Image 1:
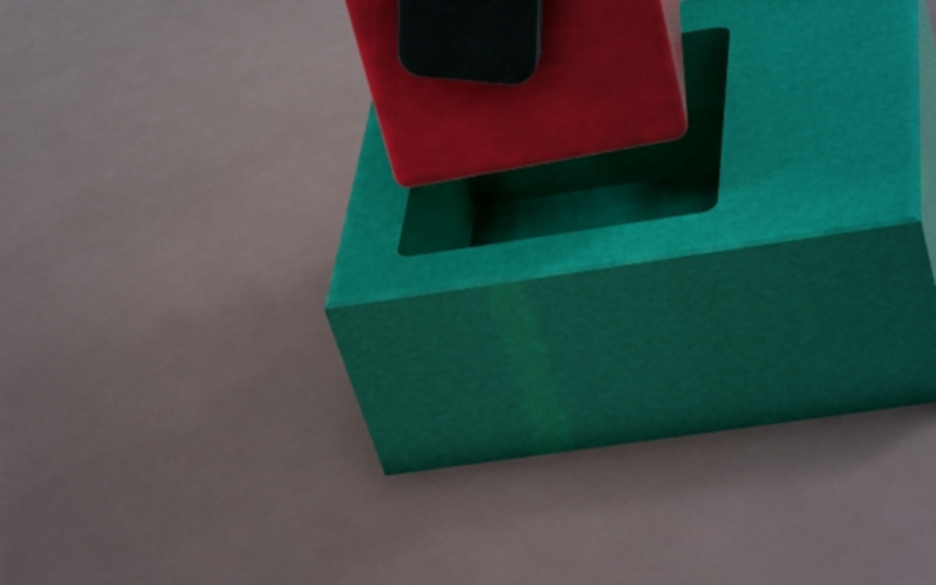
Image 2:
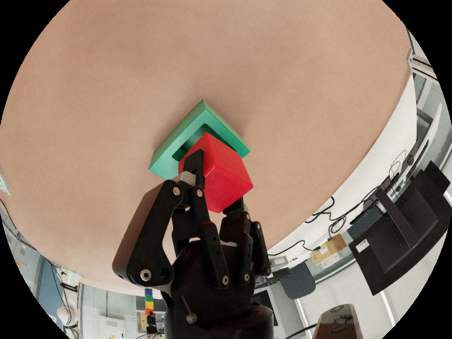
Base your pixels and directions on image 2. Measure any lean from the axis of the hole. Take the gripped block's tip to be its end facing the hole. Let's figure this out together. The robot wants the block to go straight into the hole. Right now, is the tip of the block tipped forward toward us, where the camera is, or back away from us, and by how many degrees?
Forward toward us, 4 degrees.
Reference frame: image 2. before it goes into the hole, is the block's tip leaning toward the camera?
yes
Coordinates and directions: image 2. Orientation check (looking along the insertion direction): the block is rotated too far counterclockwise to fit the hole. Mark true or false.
True
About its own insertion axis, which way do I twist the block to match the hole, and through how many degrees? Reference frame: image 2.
Clockwise, through 6 degrees.
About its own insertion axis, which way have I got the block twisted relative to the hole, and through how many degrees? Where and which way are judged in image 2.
Counterclockwise, through 6 degrees.
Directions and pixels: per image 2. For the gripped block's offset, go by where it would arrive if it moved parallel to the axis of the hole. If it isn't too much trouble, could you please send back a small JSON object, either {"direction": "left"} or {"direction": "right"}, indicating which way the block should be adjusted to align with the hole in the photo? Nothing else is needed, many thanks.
{"direction": "left"}
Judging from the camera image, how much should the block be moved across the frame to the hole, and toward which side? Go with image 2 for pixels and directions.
3.4 mm toward the left
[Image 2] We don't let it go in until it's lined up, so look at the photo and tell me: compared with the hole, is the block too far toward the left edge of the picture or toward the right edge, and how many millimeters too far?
Toward the right edge, 3.4 mm
